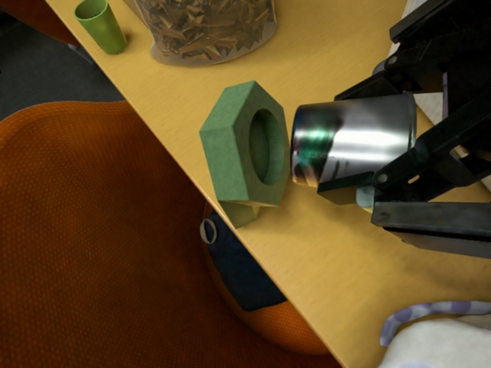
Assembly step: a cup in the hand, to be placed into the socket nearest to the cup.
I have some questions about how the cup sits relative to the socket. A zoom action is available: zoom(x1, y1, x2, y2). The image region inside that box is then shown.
zoom(180, 0, 450, 270)
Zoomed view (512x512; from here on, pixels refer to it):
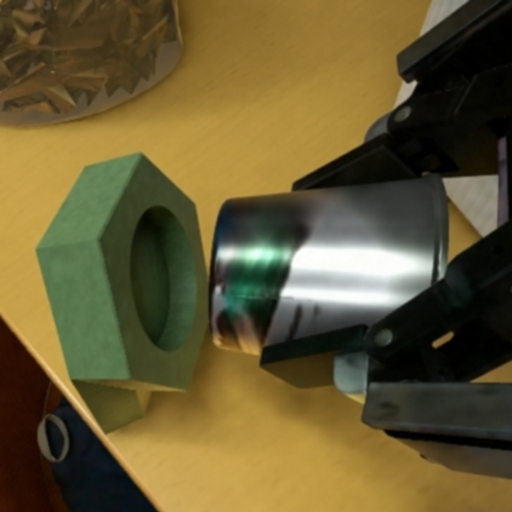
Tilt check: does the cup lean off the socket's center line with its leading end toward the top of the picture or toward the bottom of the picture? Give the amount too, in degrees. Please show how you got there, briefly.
Leading end at (219, 274)
50 mm back along its center line: (369, 280)
If it were straight, that would be at (370, 257)
The difference has a component of 23.3 px toward the bottom of the picture
At about 3.1 px/mm, that's 23.3 / 3.1 = 7.5 mm
Its rear end leans asin(7.5 / 50) = 9° that way, so its leading end points toward the top of the picture
=> up, 9 degrees
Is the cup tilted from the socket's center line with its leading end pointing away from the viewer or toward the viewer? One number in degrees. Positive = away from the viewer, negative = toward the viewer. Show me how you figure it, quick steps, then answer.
If it were straight, the cup would be seen about 69° from end-on
It's seen about 82° from end-on
Its rear end leans 82 - 69 = 13° away from the viewer, so its leading end points toward the viewer
=> -13
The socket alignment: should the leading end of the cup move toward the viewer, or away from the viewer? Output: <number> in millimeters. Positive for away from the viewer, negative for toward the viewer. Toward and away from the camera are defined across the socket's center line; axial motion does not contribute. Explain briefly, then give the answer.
Leading end at (219, 274), socket at (167, 279)
Gap along the axis ≈ 21.3 mm
Pushed straight in, it lands at (167, 280)
Its miss has a component of 0.3 px toward the viewer
Scale that way ≈ 1.15 px/mm
Offset = 0.3 / 1.15 = 0.3 mm
=> 0.3
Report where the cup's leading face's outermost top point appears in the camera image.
(224, 199)
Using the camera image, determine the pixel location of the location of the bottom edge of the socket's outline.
(174, 351)
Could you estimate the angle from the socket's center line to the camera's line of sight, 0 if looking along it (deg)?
64 degrees
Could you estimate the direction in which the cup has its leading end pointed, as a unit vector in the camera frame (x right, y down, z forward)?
[-0.95, -0.09, 0.30]
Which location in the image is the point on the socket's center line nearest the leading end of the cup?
(219, 273)
